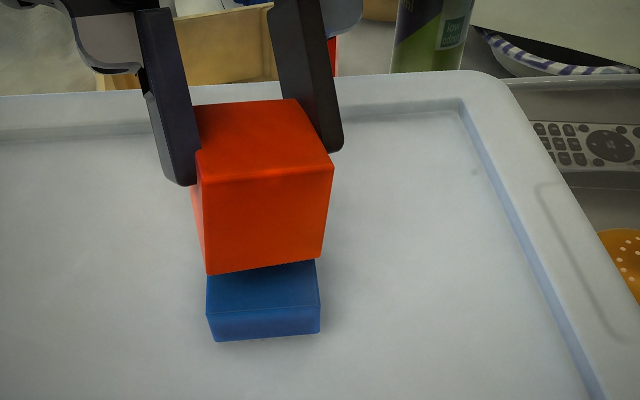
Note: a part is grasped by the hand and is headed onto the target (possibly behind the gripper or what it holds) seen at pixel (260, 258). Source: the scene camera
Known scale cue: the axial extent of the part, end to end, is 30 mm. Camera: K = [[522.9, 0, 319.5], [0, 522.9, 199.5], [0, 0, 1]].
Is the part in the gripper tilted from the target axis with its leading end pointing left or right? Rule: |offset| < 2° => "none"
Left
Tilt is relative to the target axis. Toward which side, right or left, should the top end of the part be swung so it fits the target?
left
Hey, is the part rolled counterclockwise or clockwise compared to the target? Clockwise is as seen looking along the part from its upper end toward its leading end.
Counterclockwise
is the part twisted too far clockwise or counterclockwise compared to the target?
counterclockwise
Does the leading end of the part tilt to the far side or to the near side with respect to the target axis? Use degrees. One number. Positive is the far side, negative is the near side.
-7
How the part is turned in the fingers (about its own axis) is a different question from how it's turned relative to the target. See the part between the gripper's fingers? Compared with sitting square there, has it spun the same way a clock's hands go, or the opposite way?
It has spun the same way as a clock's hands, by 8°.
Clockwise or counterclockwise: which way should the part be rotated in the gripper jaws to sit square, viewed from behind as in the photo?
Counterclockwise
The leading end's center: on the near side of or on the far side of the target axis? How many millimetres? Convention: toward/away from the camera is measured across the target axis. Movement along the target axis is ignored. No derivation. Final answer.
Far side, 3.1 mm
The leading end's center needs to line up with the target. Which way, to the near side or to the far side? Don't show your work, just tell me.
Near side
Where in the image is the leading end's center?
(253, 227)
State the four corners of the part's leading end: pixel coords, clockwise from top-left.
(190, 197), (290, 185), (321, 259), (206, 278)
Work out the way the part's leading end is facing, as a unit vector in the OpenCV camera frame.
[-0.11, 0.75, 0.65]
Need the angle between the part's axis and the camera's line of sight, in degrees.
46°
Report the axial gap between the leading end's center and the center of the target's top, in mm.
10.3 mm
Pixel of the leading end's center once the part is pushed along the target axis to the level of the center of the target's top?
(256, 249)
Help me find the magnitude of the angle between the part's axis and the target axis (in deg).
10°
